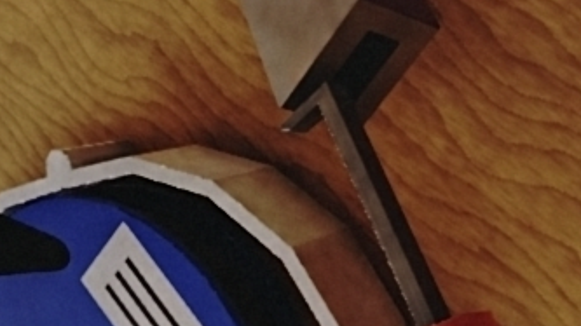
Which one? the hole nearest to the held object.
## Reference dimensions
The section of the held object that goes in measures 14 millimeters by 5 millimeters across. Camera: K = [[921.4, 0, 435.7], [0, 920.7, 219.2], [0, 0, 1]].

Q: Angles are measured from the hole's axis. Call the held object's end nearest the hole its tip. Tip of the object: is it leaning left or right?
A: Left.

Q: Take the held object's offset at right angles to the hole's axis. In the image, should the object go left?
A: No

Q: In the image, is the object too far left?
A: Yes

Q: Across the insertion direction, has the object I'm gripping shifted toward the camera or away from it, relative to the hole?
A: It has shifted away from the camera.

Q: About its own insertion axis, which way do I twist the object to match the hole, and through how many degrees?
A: Counterclockwise, through 5.7 degrees.

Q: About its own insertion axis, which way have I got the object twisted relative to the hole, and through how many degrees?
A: Clockwise, through 5.7 degrees.

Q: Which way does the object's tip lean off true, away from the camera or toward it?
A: Toward

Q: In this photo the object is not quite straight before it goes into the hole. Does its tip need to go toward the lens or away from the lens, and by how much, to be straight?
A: Away from the lens, 15.0°

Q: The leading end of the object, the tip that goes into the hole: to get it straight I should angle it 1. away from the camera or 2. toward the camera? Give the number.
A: 1
